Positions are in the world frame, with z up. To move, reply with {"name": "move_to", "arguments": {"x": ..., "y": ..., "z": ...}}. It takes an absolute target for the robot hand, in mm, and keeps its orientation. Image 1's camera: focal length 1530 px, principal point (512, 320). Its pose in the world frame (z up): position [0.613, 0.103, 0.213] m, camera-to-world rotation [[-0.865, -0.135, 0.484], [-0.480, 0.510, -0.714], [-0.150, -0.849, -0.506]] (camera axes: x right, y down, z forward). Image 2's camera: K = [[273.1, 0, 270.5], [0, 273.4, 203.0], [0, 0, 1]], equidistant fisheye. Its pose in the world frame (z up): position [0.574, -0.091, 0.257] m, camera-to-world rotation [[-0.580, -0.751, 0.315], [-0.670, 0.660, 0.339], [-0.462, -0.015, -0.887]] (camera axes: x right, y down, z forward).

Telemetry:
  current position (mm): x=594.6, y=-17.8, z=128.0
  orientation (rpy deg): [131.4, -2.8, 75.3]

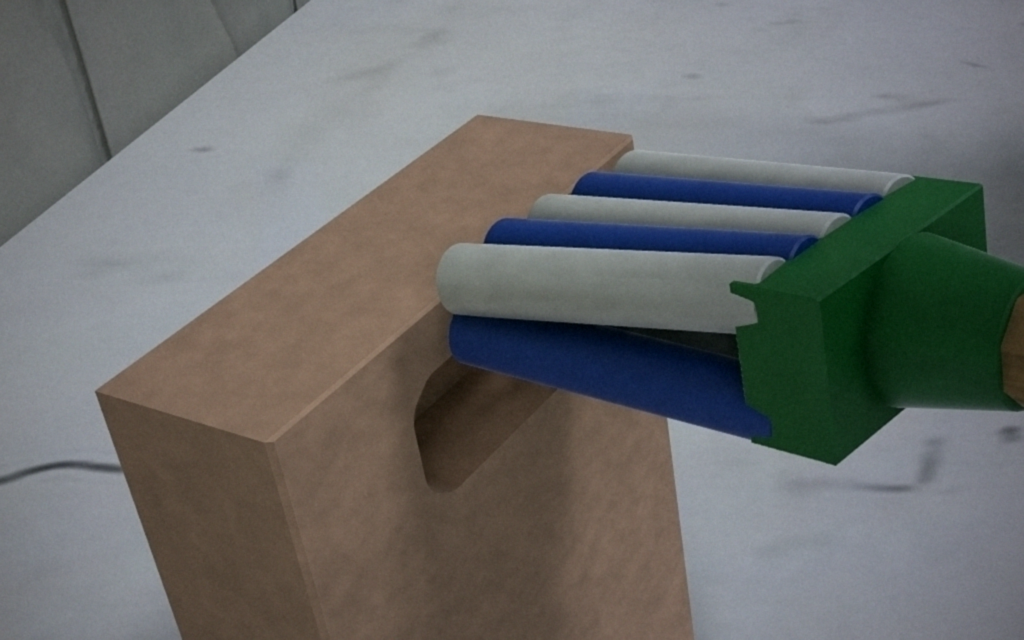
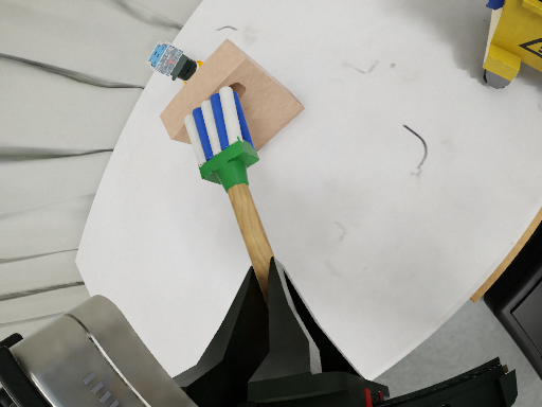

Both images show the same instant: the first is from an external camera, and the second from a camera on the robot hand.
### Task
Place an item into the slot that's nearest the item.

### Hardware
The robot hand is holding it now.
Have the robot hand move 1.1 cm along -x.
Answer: {"name": "move_to", "arguments": {"x": 583.6, "y": -17.8, "z": 128.0}}
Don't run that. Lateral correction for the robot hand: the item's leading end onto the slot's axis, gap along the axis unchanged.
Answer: {"name": "move_to", "arguments": {"x": 594.5, "y": -18.9, "z": 106.2}}
